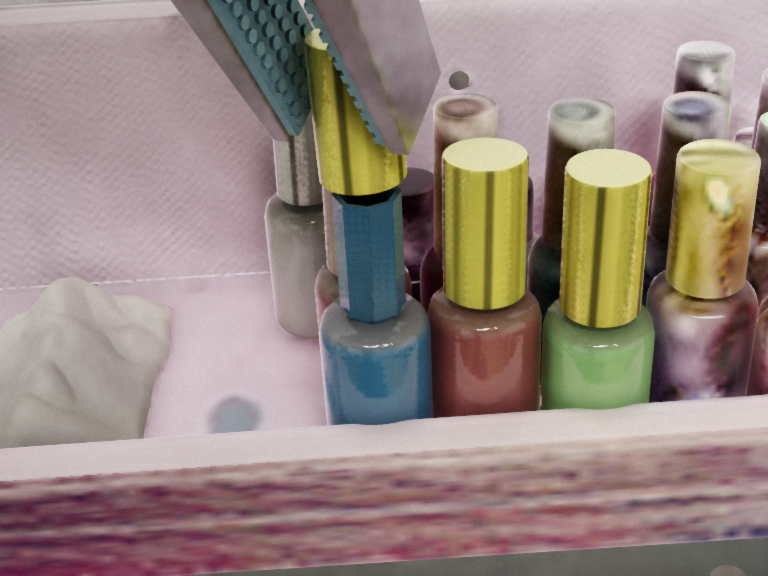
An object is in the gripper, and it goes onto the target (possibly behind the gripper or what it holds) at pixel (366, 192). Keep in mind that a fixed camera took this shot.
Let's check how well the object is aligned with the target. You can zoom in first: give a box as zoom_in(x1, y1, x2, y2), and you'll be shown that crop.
zoom_in(300, 90, 450, 240)
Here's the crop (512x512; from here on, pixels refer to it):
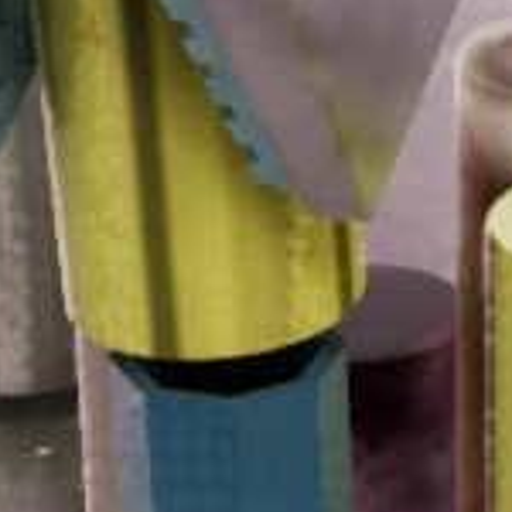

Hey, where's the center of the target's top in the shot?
x=227, y=350

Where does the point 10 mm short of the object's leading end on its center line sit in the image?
x=203, y=163

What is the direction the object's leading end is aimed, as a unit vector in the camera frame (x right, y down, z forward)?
[0.08, 0.86, 0.50]

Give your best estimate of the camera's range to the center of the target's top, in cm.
28.8 cm

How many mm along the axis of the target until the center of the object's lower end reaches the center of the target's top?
2.1 mm

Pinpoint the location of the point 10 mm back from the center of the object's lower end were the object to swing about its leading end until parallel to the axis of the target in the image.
x=208, y=165

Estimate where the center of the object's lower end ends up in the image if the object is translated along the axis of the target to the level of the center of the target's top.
x=217, y=322

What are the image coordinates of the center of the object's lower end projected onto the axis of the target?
x=225, y=323

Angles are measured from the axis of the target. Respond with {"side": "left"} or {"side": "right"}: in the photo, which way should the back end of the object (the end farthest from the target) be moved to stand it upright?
{"side": "right"}

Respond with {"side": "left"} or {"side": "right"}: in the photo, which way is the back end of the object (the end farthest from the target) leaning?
{"side": "left"}

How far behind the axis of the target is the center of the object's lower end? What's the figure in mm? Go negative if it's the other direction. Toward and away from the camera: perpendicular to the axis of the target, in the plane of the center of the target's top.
4.1

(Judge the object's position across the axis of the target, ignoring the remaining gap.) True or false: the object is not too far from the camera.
False

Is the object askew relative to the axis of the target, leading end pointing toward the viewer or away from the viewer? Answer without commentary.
toward
